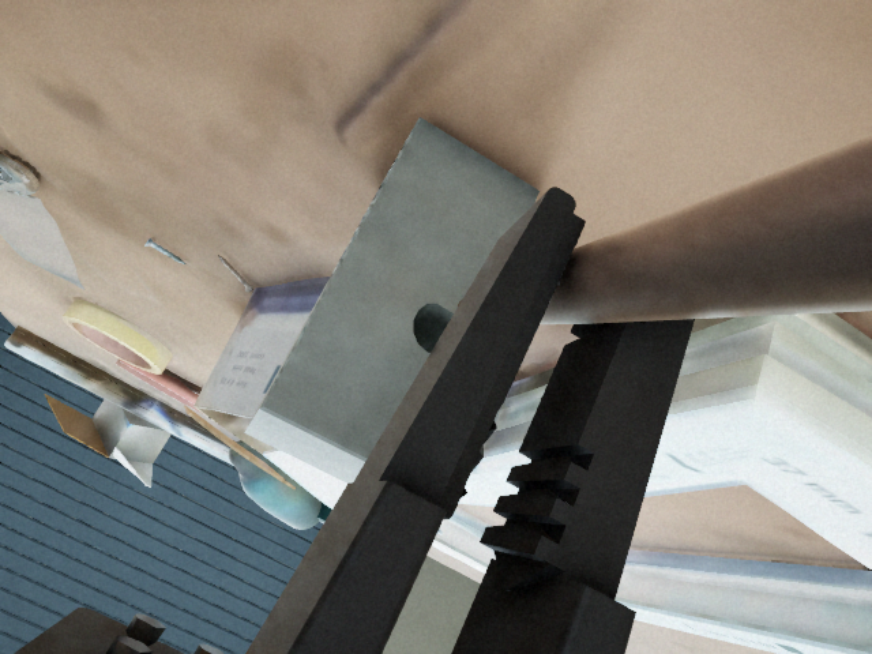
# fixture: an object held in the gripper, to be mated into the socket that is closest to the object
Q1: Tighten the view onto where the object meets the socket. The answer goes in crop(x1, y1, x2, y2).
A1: crop(380, 250, 520, 390)
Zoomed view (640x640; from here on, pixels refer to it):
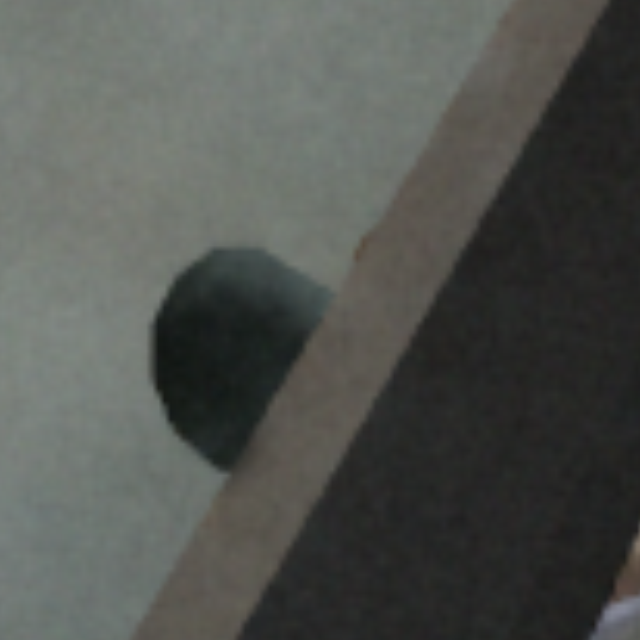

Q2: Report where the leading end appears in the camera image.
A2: (399, 275)

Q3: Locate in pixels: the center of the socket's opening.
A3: (258, 361)

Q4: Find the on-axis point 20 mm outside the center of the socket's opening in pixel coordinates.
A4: (397, 255)

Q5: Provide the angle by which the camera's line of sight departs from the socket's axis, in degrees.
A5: 25°

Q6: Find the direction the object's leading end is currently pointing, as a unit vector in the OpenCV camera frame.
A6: [-0.15, 0.02, 0.99]

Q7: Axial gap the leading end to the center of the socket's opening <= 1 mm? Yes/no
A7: no

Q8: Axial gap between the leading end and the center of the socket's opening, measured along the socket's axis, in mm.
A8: 12 mm

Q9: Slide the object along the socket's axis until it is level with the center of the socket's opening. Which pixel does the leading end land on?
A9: (314, 338)

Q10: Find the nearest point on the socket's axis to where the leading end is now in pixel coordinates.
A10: (340, 298)

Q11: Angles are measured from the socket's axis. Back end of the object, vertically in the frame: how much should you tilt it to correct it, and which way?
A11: 15°, up

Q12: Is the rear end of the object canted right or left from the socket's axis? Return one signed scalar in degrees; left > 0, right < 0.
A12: 10

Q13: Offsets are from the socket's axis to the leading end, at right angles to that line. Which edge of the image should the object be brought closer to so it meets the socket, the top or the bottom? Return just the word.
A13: bottom

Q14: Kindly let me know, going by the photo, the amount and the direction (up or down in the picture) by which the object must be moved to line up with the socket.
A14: Down, 2 mm

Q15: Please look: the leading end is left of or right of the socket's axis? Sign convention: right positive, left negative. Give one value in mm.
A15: 3

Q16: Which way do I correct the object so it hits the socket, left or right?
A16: left
